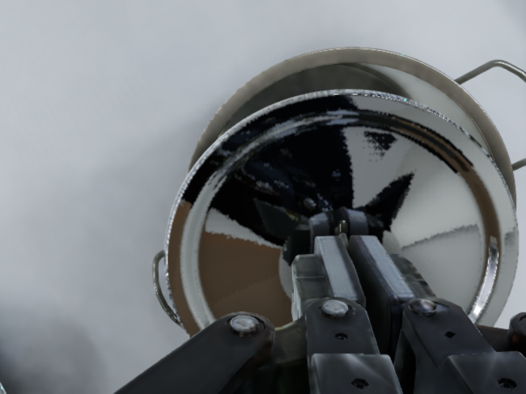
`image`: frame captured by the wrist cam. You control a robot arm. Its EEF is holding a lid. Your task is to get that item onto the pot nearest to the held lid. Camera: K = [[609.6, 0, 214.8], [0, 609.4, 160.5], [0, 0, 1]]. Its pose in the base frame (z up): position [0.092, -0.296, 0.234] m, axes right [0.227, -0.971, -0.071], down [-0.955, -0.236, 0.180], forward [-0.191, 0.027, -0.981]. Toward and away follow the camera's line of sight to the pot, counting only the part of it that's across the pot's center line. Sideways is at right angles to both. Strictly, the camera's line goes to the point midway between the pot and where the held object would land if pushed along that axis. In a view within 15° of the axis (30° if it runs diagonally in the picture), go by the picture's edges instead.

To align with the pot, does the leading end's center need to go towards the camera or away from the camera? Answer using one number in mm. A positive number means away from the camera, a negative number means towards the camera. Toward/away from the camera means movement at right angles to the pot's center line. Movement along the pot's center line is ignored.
-9.5

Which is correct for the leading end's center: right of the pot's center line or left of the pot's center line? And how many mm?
7.6 mm left

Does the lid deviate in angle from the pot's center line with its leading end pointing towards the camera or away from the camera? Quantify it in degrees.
7° towards

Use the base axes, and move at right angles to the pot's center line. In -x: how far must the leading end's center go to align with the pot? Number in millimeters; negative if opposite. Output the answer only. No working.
-12.1

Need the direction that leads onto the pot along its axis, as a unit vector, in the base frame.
[0.00, 0.00, -1.00]

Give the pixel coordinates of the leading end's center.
(338, 260)

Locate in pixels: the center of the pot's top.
(346, 213)

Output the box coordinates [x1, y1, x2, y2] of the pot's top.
[182, 46, 516, 365]

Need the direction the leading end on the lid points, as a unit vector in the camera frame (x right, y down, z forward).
[0.03, -0.30, 0.95]

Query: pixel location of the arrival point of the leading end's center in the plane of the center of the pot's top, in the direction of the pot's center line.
(335, 251)
